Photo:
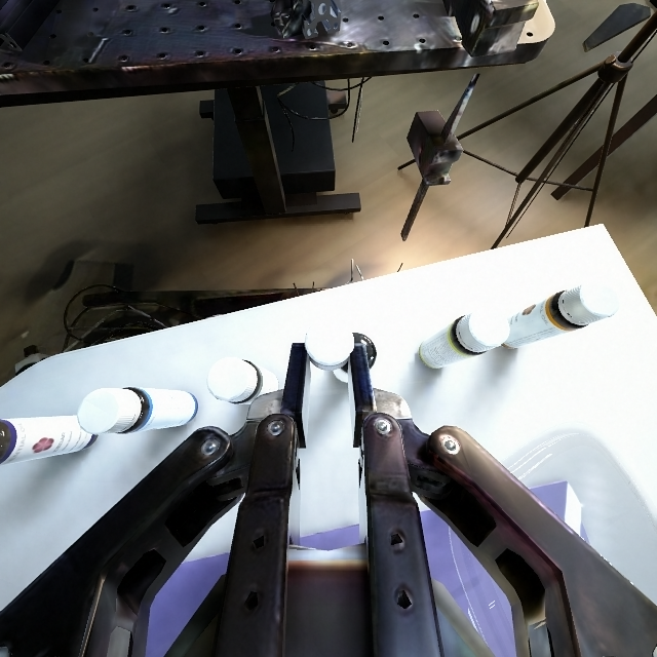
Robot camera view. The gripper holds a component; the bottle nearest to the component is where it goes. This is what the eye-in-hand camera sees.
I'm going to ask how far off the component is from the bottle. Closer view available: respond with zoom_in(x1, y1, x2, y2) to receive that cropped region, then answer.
zoom_in(250, 290, 390, 430)
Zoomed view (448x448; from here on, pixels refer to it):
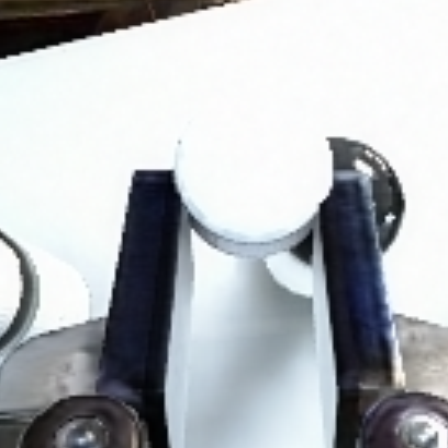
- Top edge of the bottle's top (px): [340, 145]
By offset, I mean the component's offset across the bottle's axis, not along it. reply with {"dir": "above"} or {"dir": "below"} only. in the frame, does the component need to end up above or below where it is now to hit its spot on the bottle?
{"dir": "above"}
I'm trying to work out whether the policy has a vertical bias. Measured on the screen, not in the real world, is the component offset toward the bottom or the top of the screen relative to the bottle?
Bottom
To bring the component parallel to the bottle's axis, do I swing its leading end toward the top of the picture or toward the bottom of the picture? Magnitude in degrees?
0.1 deg up
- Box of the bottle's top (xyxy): [292, 146, 390, 242]
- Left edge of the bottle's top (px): [291, 193]
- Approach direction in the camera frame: [0.00, 0.26, 0.97]
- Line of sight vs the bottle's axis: 11.9 deg
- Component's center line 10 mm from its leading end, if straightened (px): [252, 171]
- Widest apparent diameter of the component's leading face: 148 px
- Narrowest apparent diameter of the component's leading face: 143 px
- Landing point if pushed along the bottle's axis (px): [251, 203]
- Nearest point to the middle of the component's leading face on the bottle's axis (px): [352, 174]
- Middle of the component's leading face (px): [251, 185]
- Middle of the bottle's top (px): [341, 193]
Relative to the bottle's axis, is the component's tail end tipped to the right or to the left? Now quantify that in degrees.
0.5 deg right
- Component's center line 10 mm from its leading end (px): [252, 171]
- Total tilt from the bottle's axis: 0.5 deg
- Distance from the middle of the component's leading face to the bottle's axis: 1.46 cm
